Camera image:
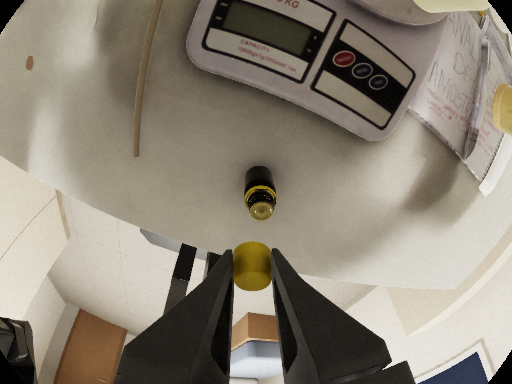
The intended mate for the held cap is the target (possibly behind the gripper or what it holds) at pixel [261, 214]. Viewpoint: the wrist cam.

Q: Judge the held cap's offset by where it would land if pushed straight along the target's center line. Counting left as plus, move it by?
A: -7 mm
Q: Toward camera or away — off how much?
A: 6 mm away from the camera.
